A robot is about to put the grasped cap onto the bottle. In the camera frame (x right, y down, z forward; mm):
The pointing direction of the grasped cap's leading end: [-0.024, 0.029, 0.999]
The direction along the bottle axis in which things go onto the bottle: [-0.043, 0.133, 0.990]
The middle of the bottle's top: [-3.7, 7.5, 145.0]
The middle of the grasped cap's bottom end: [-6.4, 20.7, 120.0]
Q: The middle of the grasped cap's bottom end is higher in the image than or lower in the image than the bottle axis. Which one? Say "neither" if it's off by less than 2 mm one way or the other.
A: Lower
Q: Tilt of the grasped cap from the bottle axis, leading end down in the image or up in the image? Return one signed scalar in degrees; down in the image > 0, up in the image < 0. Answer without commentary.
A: -6
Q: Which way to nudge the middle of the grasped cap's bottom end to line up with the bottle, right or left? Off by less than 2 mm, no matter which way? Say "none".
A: Right
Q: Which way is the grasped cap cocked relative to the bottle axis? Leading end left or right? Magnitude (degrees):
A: 1° right
